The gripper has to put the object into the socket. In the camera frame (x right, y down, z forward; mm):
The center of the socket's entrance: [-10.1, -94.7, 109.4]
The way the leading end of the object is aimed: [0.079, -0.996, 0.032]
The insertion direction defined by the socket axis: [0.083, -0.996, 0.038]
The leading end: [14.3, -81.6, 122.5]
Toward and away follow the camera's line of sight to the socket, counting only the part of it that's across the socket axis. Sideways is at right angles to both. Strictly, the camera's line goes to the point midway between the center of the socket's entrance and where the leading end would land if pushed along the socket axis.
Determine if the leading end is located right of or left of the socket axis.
right
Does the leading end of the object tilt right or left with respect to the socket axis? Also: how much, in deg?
0°
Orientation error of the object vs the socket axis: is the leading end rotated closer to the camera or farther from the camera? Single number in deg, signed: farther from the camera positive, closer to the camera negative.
0
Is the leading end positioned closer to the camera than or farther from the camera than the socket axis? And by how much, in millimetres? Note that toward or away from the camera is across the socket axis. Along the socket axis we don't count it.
farther, 12.3 mm
